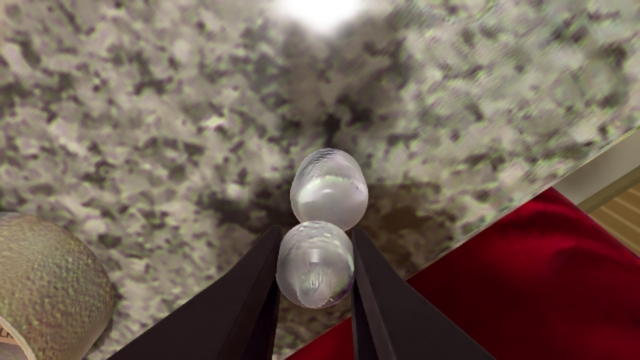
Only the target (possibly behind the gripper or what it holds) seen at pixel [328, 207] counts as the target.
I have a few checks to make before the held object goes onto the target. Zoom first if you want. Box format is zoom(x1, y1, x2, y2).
zoom(220, 130, 400, 310)
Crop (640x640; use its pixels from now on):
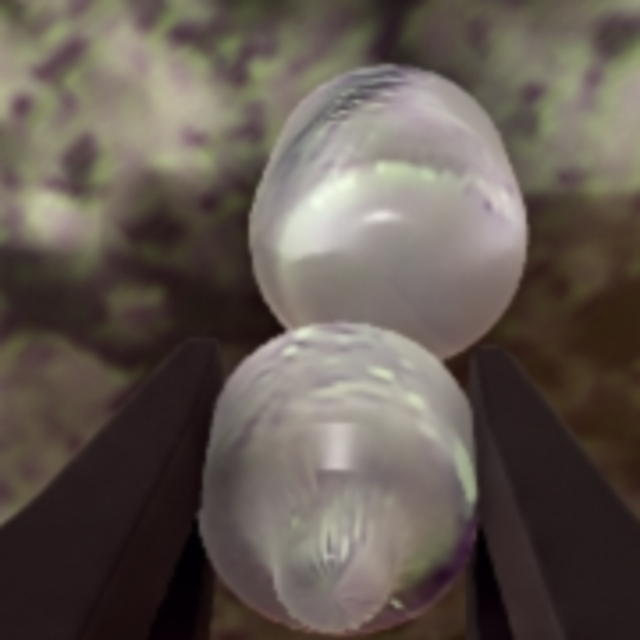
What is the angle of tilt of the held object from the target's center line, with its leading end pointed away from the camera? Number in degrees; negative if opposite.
-1
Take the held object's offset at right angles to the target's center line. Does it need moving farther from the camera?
No.
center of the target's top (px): [387, 276]
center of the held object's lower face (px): [343, 435]
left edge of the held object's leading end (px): [211, 428]
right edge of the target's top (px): [473, 281]
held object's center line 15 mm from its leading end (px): [335, 542]
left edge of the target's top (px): [301, 272]
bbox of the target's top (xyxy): [302, 197, 471, 353]
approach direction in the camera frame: [0.03, -0.35, 0.94]
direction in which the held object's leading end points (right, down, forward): [0.03, -0.37, 0.93]
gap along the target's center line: 21.5 mm
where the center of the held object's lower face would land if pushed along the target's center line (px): [351, 323]
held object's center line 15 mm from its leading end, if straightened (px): [335, 539]
